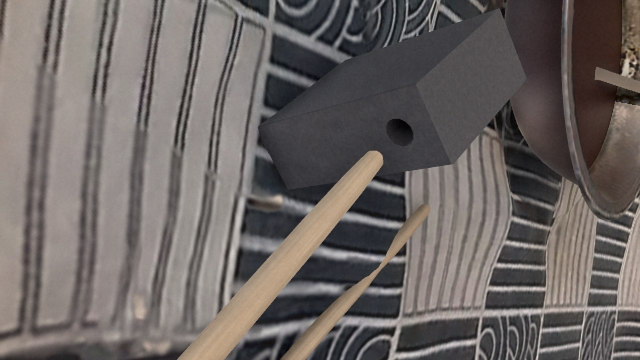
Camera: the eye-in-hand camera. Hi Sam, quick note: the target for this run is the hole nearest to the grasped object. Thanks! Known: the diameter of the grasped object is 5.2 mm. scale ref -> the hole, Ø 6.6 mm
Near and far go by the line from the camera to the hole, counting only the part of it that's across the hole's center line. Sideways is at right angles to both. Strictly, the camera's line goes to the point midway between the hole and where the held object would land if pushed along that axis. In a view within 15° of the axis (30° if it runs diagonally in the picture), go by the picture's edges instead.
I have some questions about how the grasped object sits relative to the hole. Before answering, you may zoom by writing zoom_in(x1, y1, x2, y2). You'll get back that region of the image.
zoom_in(320, 100, 470, 250)
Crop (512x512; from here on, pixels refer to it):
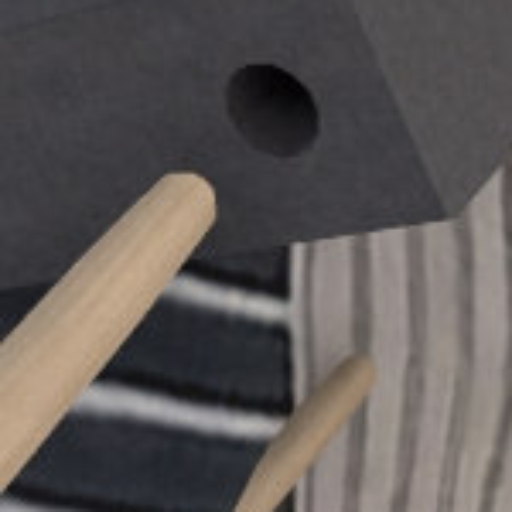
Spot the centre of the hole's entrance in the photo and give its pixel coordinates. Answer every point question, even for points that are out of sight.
(271, 110)
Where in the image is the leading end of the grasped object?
(194, 192)
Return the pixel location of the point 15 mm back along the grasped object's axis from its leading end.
(65, 340)
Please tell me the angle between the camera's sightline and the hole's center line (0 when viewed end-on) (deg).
42.3 deg
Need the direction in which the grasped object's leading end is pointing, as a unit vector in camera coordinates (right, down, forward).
[0.52, -0.56, 0.64]
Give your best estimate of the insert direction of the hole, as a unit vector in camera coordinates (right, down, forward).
[0.57, -0.52, 0.64]
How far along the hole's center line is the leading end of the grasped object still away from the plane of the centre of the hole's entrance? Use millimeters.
9 mm
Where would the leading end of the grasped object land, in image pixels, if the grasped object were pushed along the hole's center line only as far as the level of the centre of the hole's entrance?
(270, 118)
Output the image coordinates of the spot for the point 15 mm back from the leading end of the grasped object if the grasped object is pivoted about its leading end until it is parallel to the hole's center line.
(53, 329)
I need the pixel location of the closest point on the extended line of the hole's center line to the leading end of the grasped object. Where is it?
(195, 185)
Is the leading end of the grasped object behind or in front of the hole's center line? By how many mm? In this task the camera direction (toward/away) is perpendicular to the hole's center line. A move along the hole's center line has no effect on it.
0 mm
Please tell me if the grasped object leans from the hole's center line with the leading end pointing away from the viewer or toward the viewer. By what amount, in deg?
away, 0.2 deg
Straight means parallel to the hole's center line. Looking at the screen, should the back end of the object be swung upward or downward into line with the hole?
upward
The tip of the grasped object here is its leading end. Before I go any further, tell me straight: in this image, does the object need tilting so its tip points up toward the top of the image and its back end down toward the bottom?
No
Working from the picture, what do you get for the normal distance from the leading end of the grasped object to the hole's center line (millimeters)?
1 mm
